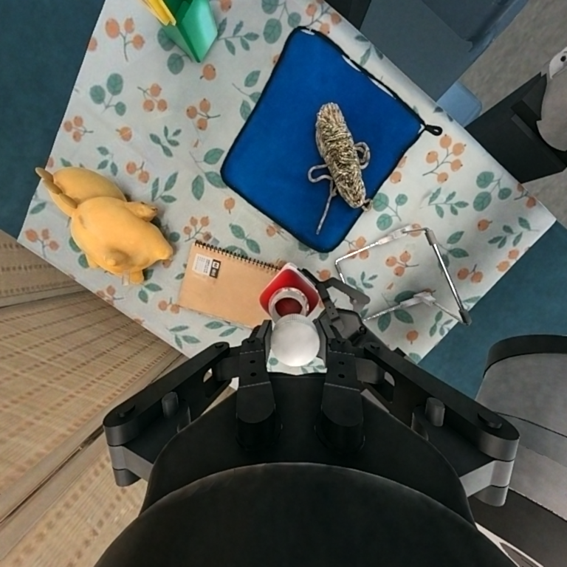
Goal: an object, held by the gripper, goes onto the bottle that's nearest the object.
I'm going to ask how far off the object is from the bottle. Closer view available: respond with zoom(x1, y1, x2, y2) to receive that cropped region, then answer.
zoom(210, 260, 340, 390)
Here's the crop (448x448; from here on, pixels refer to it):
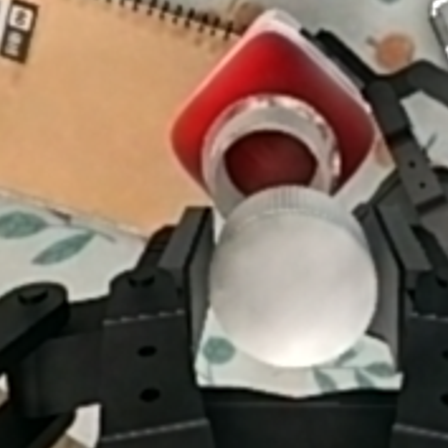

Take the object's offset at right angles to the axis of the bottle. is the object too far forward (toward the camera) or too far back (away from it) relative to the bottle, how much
too far back, 19.2 mm

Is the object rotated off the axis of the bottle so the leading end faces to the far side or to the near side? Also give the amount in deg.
1° to the far side

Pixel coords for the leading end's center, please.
(291, 260)

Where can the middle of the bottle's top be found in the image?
(268, 182)

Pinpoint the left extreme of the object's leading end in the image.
(214, 258)

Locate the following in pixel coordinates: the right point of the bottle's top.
(331, 183)

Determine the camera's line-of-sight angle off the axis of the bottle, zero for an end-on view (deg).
20

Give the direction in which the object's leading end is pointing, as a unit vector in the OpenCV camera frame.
[0.05, -0.16, 0.99]

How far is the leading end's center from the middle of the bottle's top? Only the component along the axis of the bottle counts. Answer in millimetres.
6.3 mm

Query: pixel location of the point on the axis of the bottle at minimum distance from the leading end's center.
(268, 190)

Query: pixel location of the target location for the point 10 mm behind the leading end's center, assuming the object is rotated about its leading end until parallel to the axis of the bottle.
(292, 279)

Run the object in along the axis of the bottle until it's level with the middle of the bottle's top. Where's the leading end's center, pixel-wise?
(291, 249)
